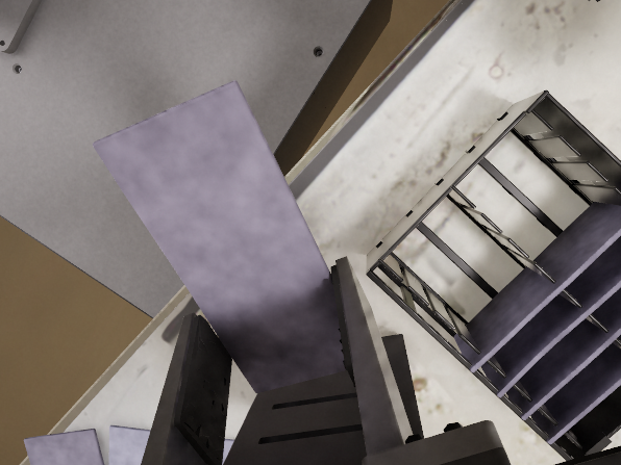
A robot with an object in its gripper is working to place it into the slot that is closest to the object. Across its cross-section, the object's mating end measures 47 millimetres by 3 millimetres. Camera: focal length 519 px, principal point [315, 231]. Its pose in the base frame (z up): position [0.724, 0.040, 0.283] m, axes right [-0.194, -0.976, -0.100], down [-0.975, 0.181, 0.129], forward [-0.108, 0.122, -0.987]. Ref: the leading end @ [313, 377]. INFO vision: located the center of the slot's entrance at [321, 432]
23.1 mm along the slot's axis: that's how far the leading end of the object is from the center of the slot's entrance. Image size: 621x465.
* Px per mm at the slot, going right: 2.7
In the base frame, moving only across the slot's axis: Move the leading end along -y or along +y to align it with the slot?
+y
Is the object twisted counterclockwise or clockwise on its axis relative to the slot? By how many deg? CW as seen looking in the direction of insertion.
5° clockwise
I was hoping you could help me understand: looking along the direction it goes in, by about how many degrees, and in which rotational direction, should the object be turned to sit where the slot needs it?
5° counterclockwise
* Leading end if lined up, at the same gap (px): [309, 375]
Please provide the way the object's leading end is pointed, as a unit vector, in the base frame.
[-0.92, -0.18, -0.36]
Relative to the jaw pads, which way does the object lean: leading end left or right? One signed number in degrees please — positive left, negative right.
0
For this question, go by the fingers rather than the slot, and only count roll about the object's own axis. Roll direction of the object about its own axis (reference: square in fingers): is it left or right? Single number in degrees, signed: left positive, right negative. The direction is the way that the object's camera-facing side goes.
+6
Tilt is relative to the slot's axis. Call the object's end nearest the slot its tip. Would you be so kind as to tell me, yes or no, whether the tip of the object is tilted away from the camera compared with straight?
Yes
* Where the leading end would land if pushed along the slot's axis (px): [325, 436]
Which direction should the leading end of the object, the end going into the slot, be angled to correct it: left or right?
left
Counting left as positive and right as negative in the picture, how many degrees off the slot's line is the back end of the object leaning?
14°
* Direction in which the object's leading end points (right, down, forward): [0.39, 0.81, 0.43]
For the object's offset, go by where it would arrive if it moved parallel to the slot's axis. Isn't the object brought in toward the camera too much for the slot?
Yes
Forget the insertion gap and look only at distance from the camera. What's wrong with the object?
Too close to the camera.
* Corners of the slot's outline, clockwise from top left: [260, 437], [385, 420], [385, 427], [257, 444]
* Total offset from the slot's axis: 3.6 mm
